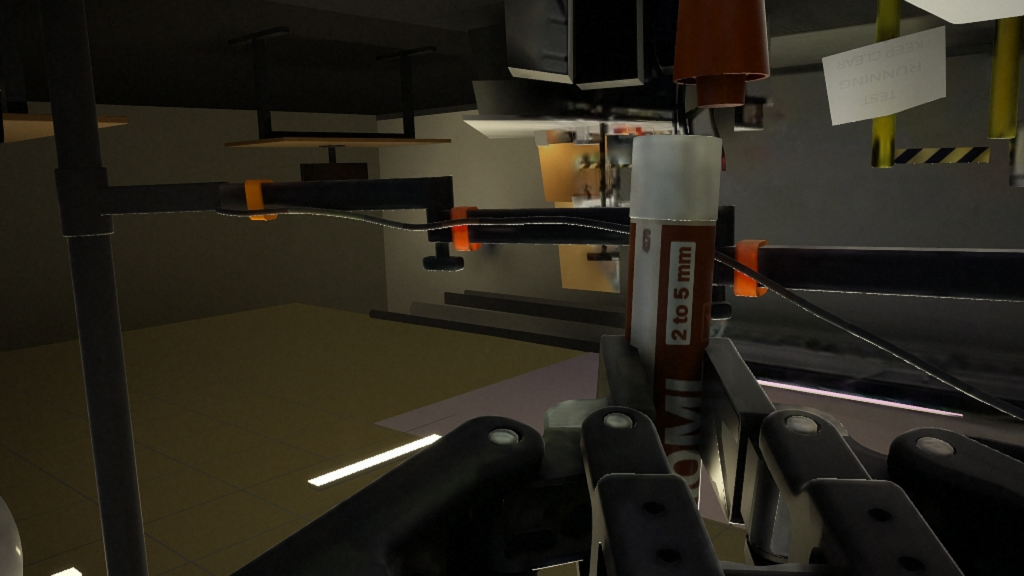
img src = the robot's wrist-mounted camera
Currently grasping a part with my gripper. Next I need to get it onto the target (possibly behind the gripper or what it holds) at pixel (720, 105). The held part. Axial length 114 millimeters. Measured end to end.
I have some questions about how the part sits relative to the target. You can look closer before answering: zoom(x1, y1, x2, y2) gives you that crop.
zoom(500, 90, 750, 340)
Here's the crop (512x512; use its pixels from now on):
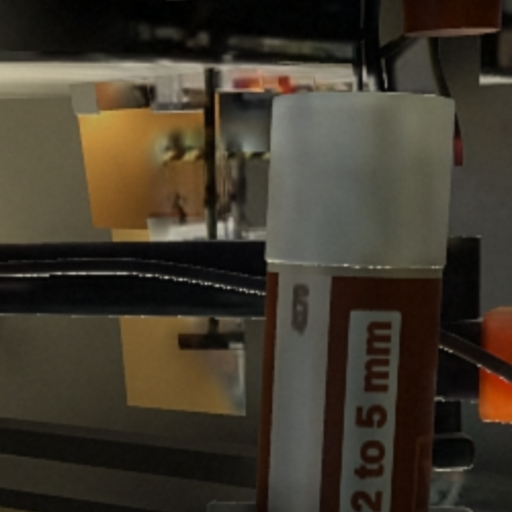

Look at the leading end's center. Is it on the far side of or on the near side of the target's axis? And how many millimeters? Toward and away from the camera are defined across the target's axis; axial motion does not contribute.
Unclear from this view: somewhere between 5.0 mm to the near side and 6.0 mm to the far side. A closer look or another angle would help.

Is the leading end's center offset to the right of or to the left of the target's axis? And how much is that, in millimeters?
8.5 mm left

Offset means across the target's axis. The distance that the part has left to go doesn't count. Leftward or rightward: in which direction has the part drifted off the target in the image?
Leftward

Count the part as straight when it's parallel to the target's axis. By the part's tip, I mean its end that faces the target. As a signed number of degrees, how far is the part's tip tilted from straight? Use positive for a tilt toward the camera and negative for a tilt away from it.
-2°

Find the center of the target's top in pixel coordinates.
(451, 32)

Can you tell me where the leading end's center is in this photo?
(363, 98)

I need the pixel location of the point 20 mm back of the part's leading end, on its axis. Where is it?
(352, 298)

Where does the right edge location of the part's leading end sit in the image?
(455, 99)

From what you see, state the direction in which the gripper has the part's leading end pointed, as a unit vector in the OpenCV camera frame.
[0.03, -0.99, -0.12]

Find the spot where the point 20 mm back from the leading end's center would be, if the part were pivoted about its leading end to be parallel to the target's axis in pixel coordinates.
(364, 298)

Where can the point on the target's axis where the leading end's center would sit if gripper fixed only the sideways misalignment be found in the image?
(451, 94)

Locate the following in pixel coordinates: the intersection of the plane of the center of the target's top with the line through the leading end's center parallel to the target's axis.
(362, 37)
